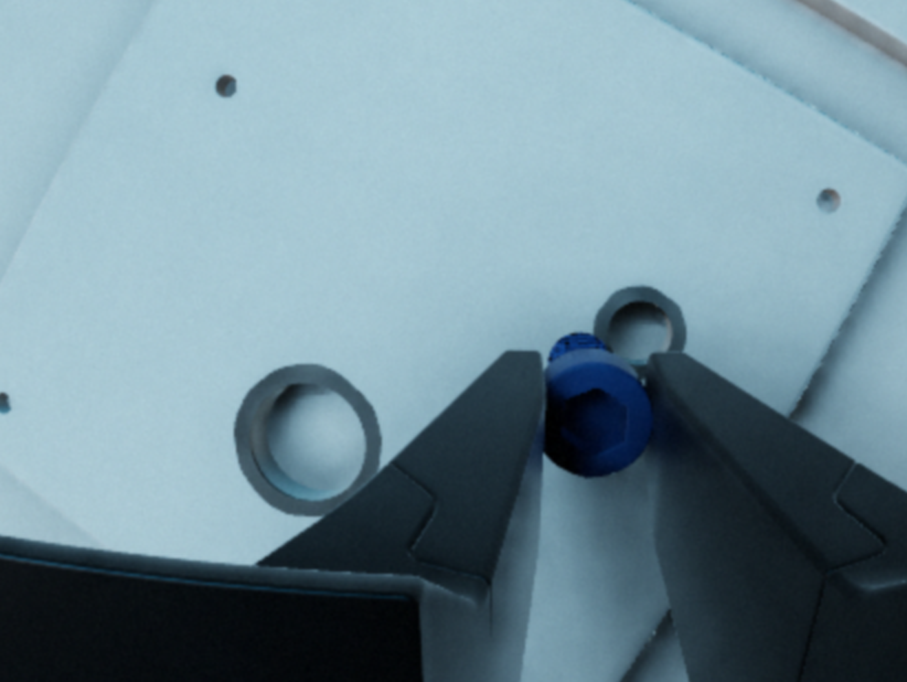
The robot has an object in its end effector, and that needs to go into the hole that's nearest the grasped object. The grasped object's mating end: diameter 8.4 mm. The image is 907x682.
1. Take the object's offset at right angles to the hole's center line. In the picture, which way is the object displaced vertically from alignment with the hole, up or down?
Down
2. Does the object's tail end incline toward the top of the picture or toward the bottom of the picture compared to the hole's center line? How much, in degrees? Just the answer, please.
7° down
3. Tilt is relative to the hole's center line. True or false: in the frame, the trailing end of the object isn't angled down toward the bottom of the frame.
False
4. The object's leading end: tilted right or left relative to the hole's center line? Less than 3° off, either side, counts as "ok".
left
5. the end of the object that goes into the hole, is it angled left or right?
left
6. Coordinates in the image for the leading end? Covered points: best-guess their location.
(578, 361)
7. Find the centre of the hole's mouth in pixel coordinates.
(640, 333)
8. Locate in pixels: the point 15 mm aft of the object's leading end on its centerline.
(586, 388)
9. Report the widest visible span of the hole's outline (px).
65
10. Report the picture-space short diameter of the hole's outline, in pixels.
63
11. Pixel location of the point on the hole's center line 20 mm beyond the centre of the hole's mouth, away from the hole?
(649, 343)
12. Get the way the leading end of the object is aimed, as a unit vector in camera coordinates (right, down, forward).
[-0.03, -0.02, 1.00]
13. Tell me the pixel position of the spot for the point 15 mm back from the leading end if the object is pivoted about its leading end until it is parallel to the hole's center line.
(577, 373)
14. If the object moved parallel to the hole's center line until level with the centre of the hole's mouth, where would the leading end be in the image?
(579, 359)
